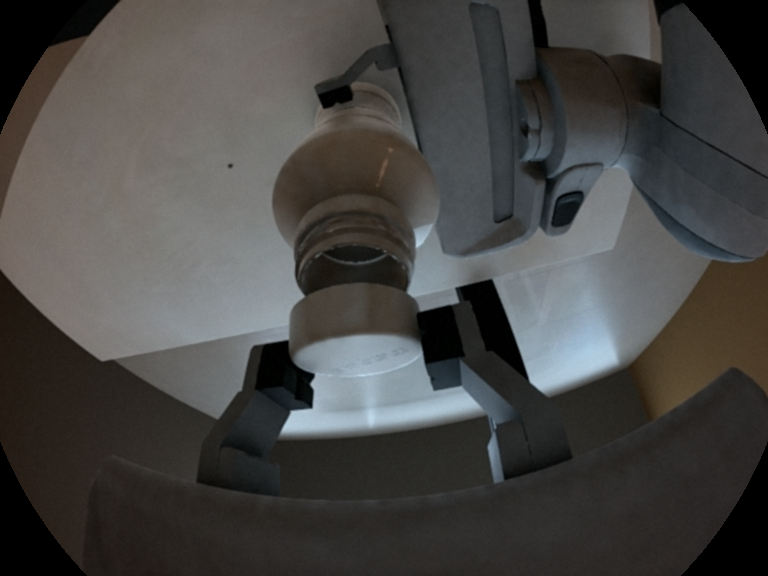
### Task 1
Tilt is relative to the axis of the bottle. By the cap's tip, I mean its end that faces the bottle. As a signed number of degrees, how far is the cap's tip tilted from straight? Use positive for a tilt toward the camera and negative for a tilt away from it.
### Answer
+9°

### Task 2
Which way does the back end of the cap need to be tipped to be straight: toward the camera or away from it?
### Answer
The back end needs to be tipped toward the camera.

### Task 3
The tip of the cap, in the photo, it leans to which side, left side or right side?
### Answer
left

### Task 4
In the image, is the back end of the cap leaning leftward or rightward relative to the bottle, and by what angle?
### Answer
Rightward, 3°

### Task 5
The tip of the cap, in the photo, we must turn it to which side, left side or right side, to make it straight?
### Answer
right

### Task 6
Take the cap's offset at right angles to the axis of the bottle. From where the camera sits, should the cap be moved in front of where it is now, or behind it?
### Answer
in front
